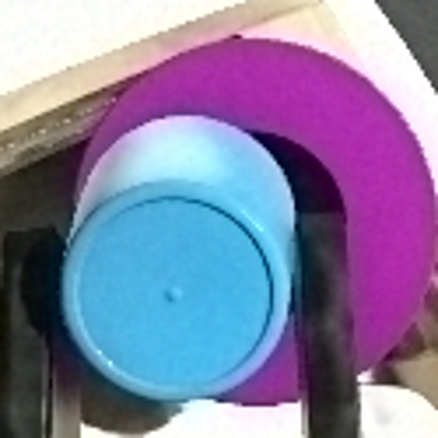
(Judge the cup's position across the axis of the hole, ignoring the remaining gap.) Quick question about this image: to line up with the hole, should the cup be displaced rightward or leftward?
It should be displaced rightward.
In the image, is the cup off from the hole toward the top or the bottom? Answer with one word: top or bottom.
top
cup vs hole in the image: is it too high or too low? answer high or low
high
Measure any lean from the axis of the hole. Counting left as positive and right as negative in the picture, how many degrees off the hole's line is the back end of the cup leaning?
-9°
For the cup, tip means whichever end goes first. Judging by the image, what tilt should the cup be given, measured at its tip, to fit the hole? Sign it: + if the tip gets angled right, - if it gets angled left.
9°
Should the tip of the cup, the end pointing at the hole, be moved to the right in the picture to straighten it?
Yes
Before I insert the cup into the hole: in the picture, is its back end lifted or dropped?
Dropped
